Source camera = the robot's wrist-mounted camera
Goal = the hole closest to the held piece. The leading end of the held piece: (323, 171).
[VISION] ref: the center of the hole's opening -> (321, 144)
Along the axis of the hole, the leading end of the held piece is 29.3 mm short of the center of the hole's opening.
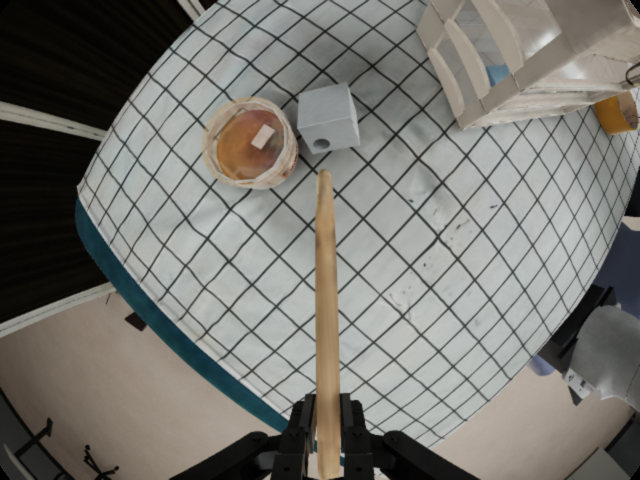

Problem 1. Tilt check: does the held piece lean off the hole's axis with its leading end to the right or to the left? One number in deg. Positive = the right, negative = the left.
0
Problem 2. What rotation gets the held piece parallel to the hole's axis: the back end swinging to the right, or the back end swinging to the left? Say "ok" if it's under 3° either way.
ok
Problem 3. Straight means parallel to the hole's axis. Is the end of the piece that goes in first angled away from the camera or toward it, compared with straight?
away
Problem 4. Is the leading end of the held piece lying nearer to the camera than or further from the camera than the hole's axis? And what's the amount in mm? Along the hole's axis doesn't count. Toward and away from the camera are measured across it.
0.8 mm nearer
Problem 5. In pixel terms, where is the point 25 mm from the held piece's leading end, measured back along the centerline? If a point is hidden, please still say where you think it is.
(324, 197)
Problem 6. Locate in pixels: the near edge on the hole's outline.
(321, 138)
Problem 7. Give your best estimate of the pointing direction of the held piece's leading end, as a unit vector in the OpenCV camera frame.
[-0.01, -0.94, 0.35]
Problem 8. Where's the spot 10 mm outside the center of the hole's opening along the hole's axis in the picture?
(321, 153)
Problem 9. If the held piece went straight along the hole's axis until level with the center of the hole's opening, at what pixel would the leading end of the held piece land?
(323, 143)
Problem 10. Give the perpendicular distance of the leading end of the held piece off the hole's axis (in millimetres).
1.7
